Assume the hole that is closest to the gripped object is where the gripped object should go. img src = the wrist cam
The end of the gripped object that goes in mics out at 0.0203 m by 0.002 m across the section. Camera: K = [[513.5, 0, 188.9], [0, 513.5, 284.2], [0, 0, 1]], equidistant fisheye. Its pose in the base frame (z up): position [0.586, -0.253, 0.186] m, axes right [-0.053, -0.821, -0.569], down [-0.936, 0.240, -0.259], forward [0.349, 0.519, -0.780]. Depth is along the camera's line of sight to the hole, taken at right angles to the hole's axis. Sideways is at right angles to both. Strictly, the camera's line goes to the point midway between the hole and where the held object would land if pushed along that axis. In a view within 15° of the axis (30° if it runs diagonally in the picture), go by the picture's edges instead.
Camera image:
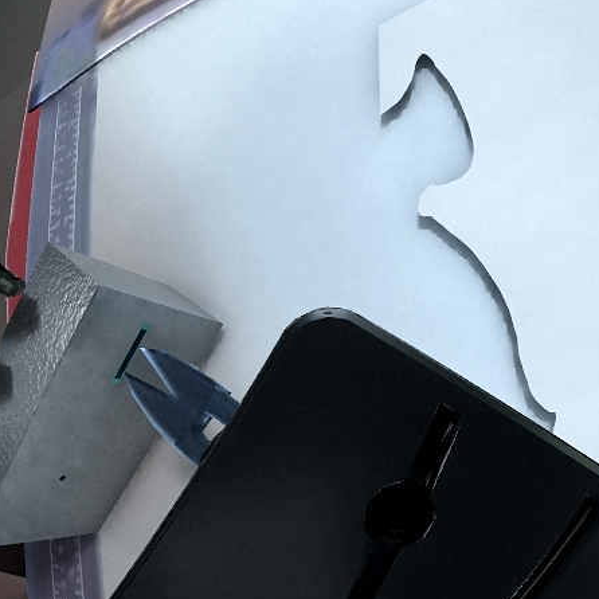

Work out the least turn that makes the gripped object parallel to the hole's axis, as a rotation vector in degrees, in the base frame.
[-1, 1, 0]
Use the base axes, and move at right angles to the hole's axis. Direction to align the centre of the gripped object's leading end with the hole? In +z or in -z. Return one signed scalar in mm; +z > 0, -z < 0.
-9
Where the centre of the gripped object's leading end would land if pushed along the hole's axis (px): (116, 344)
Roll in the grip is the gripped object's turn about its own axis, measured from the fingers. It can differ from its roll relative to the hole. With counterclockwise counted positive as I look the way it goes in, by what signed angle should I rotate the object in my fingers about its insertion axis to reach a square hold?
7°
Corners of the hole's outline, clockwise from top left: (141, 328), (146, 330), (120, 378), (114, 378)
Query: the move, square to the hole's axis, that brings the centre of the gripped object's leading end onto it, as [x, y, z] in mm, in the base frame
[-1.9, 1.7, -9.4]
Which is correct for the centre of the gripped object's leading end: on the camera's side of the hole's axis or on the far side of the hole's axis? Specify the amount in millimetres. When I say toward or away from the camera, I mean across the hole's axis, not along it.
Camera's side, 10 mm
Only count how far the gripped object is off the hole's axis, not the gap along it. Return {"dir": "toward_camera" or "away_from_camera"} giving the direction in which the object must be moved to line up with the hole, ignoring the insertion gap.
{"dir": "away_from_camera"}
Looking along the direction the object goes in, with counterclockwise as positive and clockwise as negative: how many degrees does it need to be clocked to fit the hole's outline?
7°
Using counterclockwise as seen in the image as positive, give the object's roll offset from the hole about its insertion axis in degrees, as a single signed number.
-7
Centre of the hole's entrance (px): (130, 354)
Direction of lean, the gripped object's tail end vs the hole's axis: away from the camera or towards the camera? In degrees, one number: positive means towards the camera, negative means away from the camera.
-2
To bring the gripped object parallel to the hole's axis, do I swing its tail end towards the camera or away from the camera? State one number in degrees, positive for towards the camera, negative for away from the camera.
2
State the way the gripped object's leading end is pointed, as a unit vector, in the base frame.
[0.66, 0.75, 0.03]
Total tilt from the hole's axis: 2 degrees
